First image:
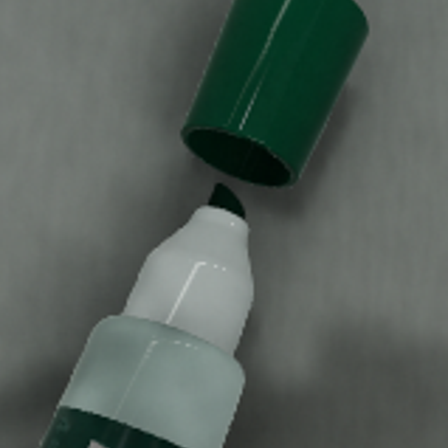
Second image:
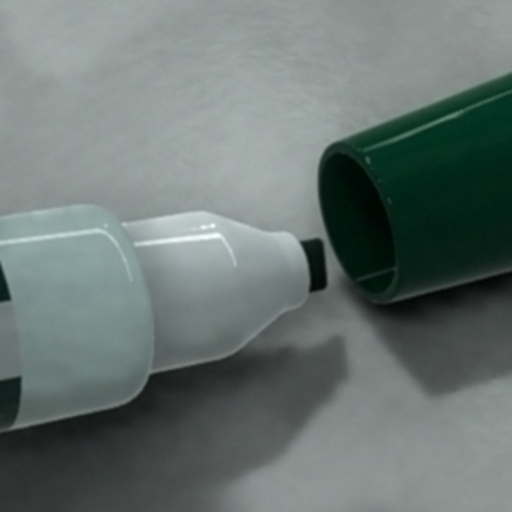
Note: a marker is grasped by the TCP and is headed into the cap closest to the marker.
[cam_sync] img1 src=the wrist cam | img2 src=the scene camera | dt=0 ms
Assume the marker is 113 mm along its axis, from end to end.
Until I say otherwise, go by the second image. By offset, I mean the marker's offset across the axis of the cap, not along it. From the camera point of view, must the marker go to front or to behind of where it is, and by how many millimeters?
To front, 1.0 mm
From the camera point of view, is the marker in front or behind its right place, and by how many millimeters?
Behind, 1.0 mm
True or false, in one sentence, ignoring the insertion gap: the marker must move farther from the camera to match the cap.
False, it must not move farther from the camera.
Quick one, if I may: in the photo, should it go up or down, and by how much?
Up, 2.4 mm
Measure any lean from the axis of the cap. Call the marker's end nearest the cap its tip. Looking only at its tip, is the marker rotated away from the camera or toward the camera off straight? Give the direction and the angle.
Away from the camera, 6°
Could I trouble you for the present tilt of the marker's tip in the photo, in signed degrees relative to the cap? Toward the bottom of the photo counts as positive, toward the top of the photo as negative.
+7°
